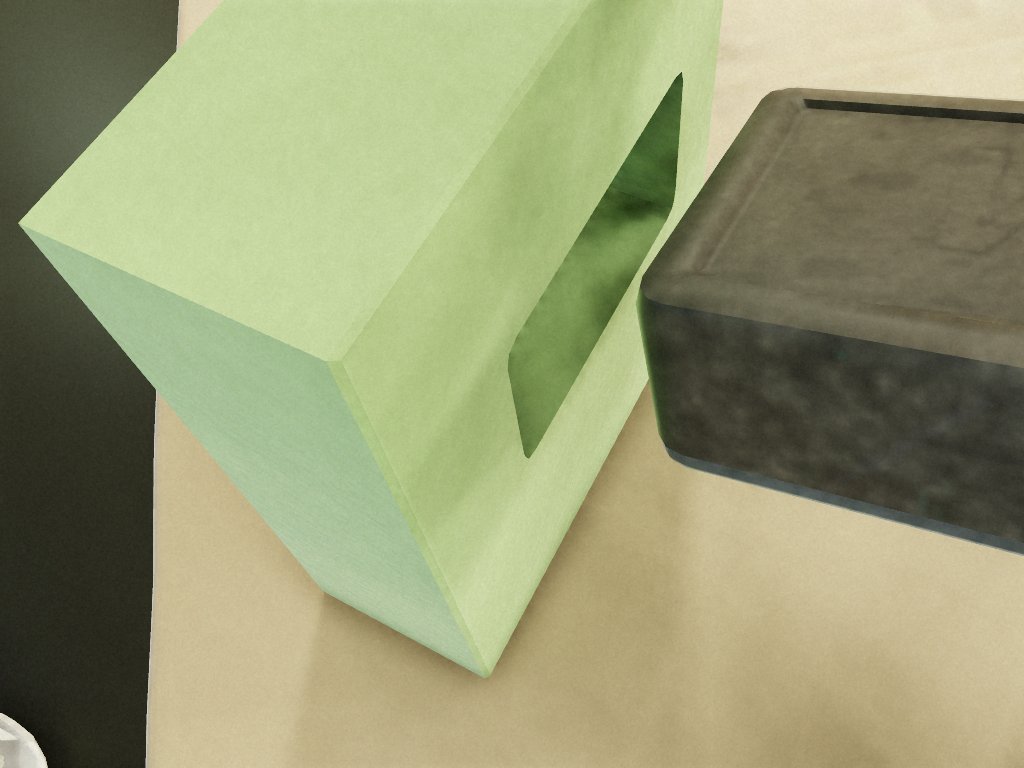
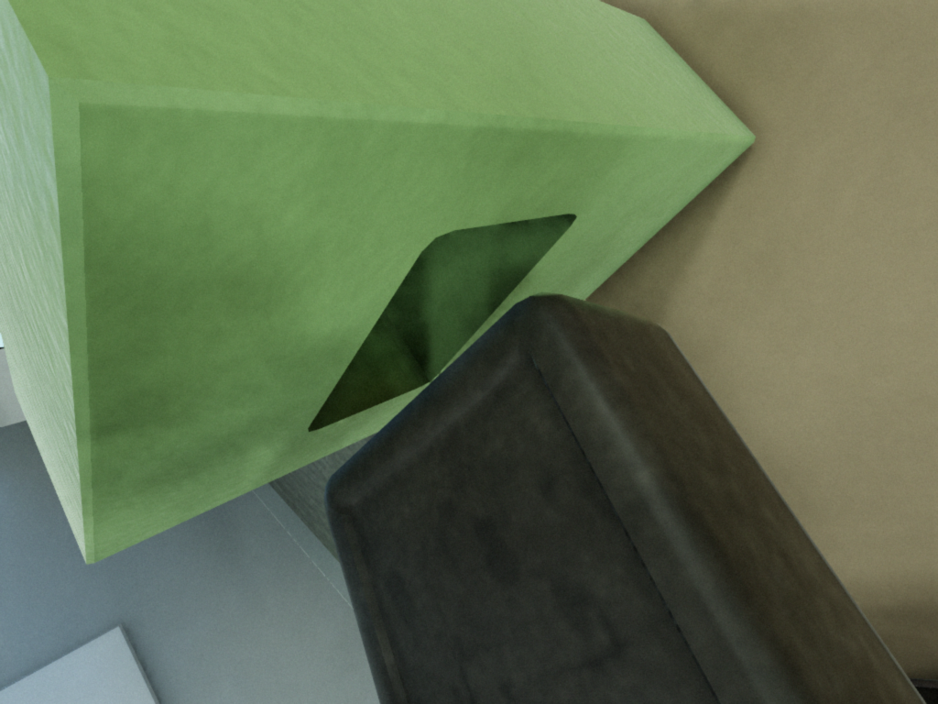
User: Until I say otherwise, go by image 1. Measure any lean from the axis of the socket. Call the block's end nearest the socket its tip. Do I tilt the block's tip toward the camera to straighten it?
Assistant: Yes.

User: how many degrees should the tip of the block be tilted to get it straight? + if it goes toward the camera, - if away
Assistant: +10°

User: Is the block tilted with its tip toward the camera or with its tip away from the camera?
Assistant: It's tilted 10° with its tip away from the camera.

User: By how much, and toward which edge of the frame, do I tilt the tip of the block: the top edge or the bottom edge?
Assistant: 10° toward the top edge

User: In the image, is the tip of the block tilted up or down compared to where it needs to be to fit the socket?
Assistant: down

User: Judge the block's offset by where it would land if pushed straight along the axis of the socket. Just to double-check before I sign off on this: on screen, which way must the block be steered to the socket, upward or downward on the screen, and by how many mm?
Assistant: Downward, 6 mm

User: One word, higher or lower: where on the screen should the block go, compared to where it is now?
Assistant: lower

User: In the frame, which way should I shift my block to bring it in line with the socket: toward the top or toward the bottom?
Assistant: bottom

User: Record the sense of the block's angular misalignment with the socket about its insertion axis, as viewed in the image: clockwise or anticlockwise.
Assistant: clockwise
